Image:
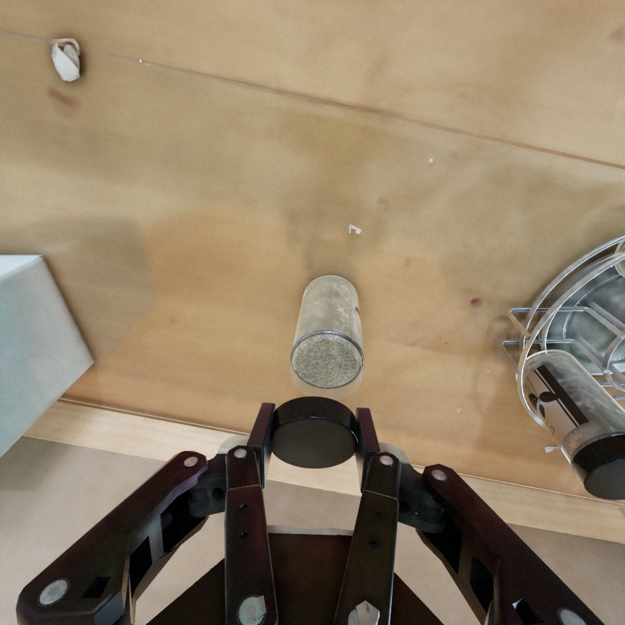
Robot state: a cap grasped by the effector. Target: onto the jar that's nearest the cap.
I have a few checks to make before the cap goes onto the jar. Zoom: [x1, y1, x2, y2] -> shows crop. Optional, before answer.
[210, 310, 390, 490]
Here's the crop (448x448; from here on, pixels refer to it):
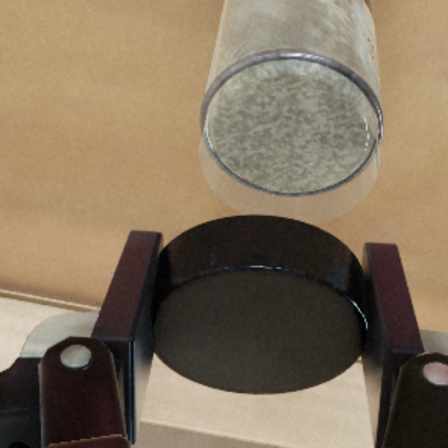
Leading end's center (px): (257, 283)
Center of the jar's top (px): (288, 161)
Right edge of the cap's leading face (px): (363, 287)
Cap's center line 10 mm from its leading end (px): (256, 326)
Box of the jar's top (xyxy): [199, 88, 380, 225]
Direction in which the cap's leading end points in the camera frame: [0.03, -0.59, 0.81]
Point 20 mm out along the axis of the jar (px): (284, 229)
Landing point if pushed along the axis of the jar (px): (264, 212)
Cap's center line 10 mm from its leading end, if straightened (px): (254, 323)

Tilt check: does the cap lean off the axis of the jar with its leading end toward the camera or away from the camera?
Toward

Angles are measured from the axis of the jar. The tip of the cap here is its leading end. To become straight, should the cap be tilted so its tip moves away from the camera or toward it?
It should be tilted so its tip moves away from the camera.

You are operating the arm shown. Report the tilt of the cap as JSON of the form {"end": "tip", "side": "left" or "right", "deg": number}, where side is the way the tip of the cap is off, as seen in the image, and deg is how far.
{"end": "tip", "side": "left", "deg": 3}

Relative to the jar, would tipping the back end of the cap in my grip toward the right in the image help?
No

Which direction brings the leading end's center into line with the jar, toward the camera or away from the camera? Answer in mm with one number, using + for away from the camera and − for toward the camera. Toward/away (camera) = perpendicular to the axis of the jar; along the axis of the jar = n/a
-16.1

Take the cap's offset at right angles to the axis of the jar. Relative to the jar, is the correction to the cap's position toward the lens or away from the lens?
Toward the lens
